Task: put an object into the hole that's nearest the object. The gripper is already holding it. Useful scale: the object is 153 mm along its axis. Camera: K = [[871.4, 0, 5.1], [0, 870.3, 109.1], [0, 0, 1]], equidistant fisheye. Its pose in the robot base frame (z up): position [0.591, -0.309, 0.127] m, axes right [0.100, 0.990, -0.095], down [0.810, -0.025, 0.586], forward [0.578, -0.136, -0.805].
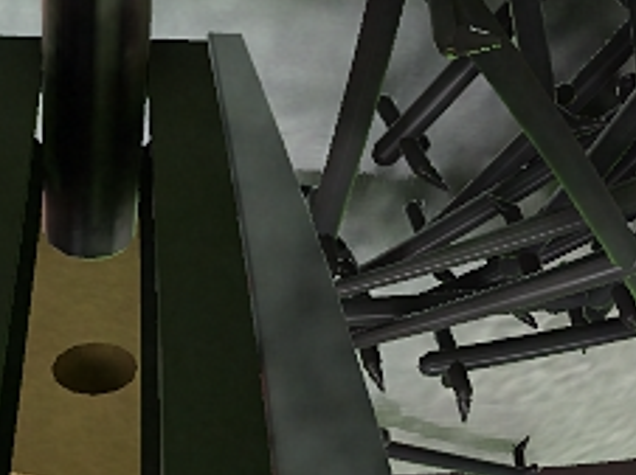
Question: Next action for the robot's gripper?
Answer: Tilt the object's tail end 4 degrees to the left, pivoting on its leading end. Shift the object 0.4 cm away from the viewer. Then slide it straight in.

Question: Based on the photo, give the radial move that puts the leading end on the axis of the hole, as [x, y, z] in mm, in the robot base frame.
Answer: [0.0, -0.3, -3.7]

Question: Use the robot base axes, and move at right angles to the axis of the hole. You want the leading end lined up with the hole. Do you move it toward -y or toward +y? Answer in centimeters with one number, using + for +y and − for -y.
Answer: 0.0

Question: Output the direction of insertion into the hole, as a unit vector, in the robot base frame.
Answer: [1.00, 0.00, 0.00]

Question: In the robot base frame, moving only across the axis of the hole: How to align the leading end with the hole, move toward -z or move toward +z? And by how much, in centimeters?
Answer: 0.4 cm -z

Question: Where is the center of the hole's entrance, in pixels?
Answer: (94, 368)

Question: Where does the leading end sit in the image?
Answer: (88, 240)

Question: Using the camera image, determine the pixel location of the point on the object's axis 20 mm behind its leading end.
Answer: (93, 124)

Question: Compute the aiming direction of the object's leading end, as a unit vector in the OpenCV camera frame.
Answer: [0.03, 0.81, 0.58]

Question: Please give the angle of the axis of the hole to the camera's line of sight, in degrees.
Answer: 37

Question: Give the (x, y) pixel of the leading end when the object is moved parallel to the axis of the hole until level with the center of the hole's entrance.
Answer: (95, 385)

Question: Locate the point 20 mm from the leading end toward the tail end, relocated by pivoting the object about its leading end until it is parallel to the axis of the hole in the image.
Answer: (82, 125)
